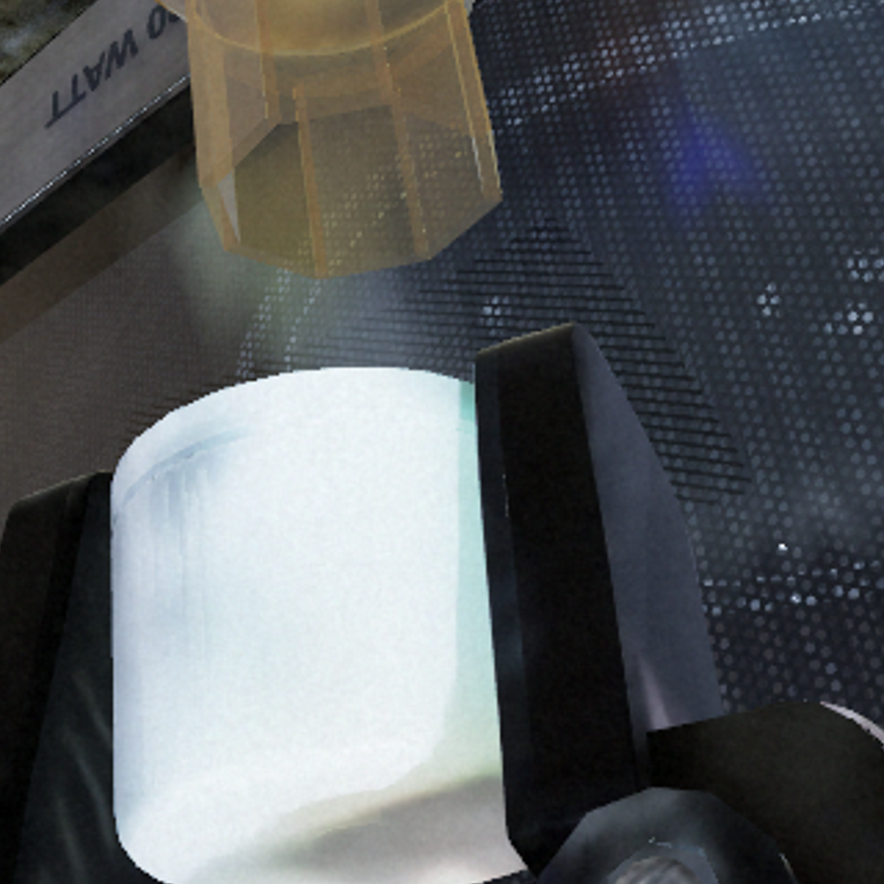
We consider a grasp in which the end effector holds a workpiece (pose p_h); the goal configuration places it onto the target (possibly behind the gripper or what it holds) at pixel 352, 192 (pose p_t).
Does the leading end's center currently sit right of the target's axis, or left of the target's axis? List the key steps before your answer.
Leading end at [328, 478], target at [352, 192]
Gap along the axis ≈ 26.6 mm
Pushed straight on, it lands at [292, 178]
Its miss has a component of 57.5 px left
Scale that way ≈ 12.44 px/mm
Offset = 57.5 / 12.44 = 4.6 mm
Final answer: left
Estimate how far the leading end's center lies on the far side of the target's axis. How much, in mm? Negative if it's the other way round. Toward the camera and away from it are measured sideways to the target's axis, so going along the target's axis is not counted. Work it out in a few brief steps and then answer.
Leading end at [328, 478], target at [352, 192]
Gap along the axis ≈ 26.6 mm
Pushed straight on, it lands at [292, 178]
Its miss has a component of 21.6 px closer to the camera
Scale that way ≈ 7.39 px/mm
Offset = 21.6 / 7.39 = 2.9 mm
Final answer: -2.9
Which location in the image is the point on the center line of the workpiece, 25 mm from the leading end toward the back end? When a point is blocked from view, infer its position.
[372, 848]
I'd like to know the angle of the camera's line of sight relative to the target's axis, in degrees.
54 degrees
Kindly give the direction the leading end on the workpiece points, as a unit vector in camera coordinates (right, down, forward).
[-0.06, -0.78, 0.63]
